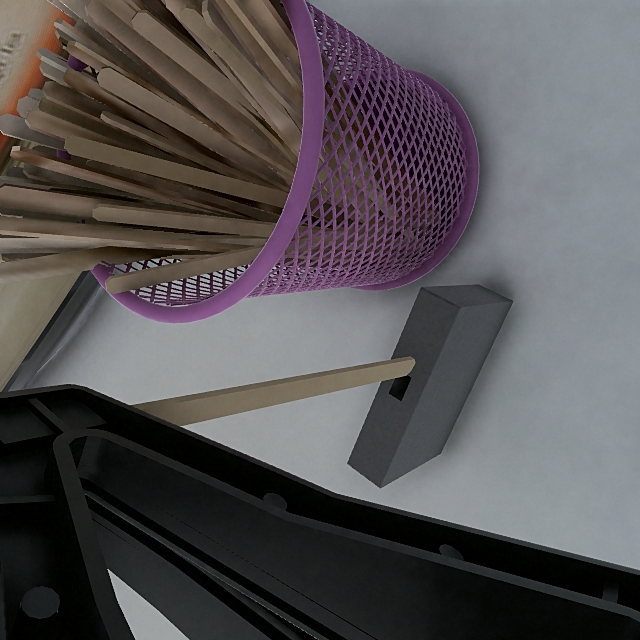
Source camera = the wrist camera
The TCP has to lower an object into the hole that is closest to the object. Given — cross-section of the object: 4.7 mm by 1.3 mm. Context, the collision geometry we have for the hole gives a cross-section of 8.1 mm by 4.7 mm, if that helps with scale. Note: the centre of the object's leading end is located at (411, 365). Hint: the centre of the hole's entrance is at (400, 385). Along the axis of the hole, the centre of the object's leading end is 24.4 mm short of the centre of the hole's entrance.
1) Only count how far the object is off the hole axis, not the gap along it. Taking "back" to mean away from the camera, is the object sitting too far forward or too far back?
too far forward
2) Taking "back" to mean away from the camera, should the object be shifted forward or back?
back
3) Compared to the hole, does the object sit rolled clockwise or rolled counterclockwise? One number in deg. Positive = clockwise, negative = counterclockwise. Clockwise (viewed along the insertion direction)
+4
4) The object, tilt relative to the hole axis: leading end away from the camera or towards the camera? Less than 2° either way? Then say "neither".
neither
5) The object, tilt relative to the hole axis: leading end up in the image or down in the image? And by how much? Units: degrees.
down, 2°
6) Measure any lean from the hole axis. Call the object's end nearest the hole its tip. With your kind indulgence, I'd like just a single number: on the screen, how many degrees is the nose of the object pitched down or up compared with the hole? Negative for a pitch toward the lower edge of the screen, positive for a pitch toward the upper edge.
-2°
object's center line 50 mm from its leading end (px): (272, 393)
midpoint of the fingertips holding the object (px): (14, 443)
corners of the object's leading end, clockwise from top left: (413, 355), (417, 358), (409, 374), (405, 372)
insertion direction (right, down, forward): [0.59, -0.06, 0.81]
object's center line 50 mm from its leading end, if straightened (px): (277, 401)
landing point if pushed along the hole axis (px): (452, 354)
